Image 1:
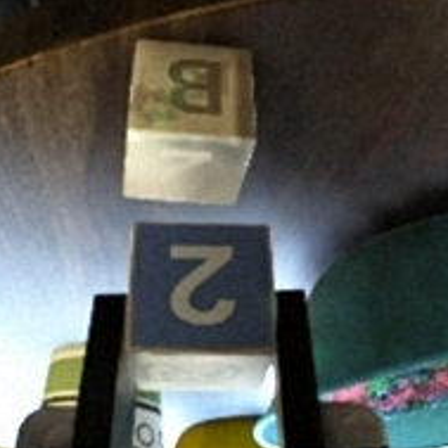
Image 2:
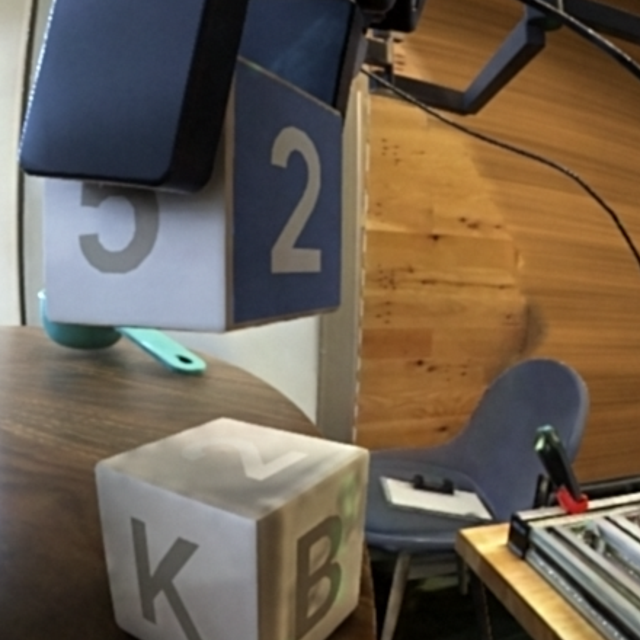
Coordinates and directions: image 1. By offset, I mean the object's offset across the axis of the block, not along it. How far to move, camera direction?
3.7 mm toward the camera.

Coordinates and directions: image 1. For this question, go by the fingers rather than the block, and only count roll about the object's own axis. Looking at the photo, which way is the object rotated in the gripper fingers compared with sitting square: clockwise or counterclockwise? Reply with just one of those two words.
clockwise

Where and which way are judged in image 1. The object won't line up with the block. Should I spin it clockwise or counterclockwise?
Spin it 5.2° clockwise.

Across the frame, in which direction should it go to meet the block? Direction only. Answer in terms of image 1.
left
